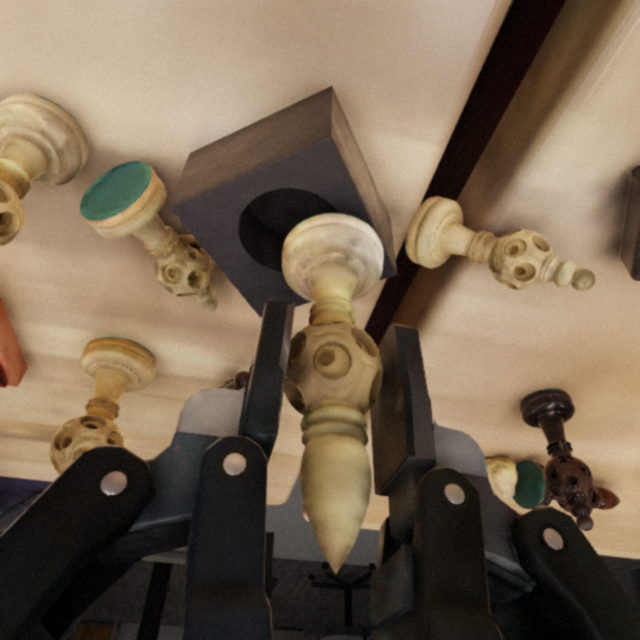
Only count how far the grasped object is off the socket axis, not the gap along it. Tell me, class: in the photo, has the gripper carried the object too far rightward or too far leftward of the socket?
It has carried it too far rightward.

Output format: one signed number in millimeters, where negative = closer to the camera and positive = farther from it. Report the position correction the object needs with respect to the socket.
-1.5
